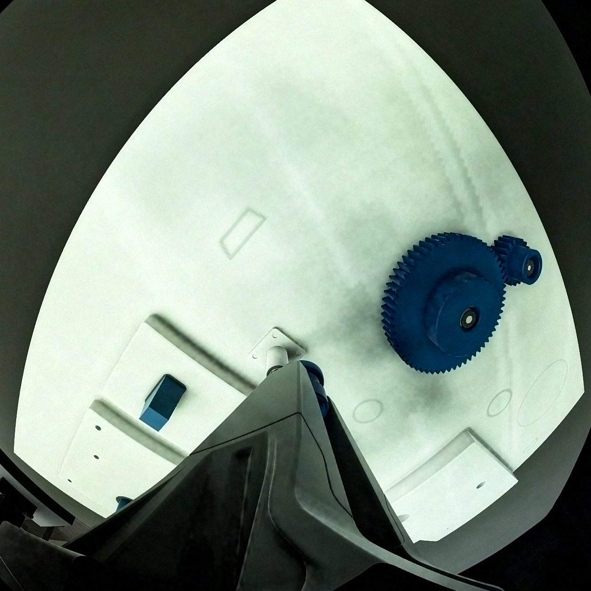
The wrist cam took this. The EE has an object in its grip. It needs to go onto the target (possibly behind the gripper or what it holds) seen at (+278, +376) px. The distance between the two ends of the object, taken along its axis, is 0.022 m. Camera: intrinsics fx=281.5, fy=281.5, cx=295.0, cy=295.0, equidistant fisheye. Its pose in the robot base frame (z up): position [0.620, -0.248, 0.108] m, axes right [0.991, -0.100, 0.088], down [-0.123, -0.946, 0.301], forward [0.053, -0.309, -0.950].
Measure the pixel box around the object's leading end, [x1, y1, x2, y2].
[276, 359, 322, 396]
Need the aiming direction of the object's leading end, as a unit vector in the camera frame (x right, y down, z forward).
[-0.07, -0.32, 0.94]
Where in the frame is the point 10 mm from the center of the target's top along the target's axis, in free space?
(279, 392)
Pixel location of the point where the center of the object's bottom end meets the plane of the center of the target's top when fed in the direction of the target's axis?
(297, 363)
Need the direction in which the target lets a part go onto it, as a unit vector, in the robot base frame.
[0.00, 0.00, -1.00]
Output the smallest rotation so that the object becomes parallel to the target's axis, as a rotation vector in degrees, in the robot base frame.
[-1, 1, 0]
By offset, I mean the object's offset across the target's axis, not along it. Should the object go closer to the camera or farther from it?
Farther
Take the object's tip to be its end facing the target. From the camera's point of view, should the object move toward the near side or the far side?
Toward the far side.
